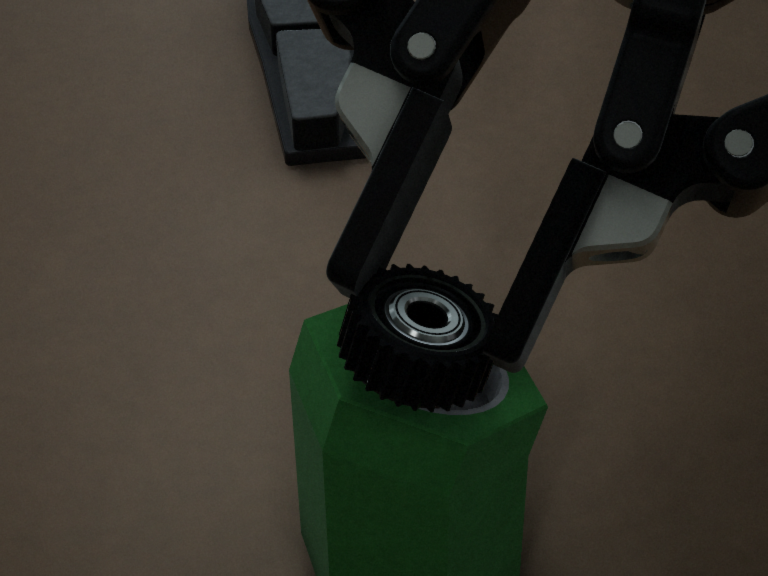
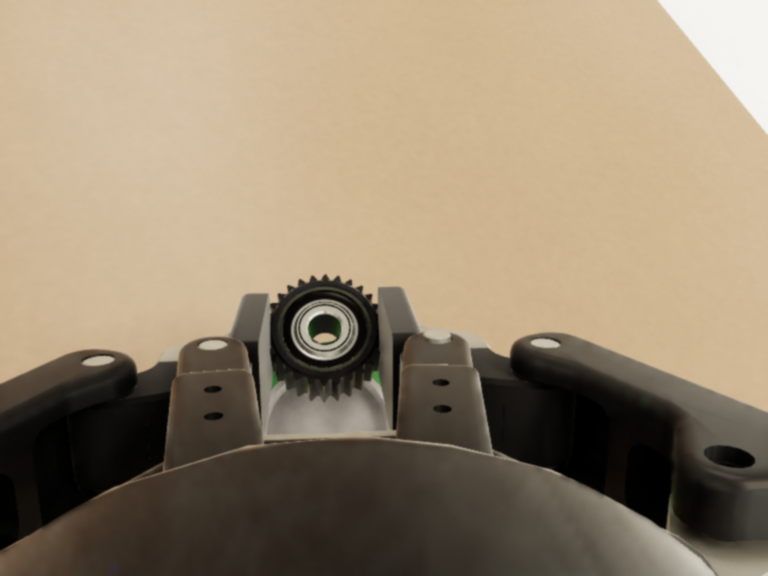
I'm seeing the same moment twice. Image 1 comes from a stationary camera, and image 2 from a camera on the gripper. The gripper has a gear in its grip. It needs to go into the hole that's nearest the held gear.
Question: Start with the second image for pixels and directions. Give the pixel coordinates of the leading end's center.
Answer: x=325, y=347

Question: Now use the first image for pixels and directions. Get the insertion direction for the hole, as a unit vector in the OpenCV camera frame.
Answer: [-0.27, 0.82, 0.50]

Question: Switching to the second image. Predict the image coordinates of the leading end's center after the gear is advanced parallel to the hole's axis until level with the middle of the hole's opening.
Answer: x=324, y=358

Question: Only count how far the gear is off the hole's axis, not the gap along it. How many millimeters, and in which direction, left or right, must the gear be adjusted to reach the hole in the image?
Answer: 1.2 mm, right

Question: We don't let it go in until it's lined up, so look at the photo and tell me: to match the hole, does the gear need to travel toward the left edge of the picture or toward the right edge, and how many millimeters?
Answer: Toward the right edge, 1.2 mm

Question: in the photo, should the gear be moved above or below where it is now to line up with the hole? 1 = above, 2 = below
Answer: 2

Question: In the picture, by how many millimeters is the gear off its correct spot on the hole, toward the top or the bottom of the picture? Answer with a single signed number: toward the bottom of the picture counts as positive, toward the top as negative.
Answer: -17.6 mm

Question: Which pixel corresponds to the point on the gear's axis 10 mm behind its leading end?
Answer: x=324, y=331

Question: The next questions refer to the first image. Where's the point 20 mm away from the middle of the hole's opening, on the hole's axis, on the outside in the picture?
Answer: x=455, y=277

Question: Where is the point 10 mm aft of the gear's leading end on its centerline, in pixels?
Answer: x=425, y=320

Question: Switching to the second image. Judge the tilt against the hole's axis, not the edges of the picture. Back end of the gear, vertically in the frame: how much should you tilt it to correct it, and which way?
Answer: 6.5°, down

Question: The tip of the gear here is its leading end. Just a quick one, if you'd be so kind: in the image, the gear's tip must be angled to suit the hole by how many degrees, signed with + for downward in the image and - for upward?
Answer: -6.5°

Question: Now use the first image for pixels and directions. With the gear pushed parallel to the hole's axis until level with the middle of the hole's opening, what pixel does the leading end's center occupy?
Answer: x=397, y=403

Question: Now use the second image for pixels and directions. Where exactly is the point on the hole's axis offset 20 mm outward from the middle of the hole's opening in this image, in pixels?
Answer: x=328, y=409

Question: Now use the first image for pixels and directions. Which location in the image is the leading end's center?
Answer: x=411, y=361

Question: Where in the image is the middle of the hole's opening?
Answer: x=426, y=361

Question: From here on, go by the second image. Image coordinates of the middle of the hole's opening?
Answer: x=327, y=427

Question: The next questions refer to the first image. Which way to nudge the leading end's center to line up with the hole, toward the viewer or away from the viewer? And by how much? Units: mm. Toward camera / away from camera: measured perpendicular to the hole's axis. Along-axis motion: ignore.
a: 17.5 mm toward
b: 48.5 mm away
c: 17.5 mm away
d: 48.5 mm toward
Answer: c

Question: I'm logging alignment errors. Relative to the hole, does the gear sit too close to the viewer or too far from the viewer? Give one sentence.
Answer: It sits too close to the viewer.
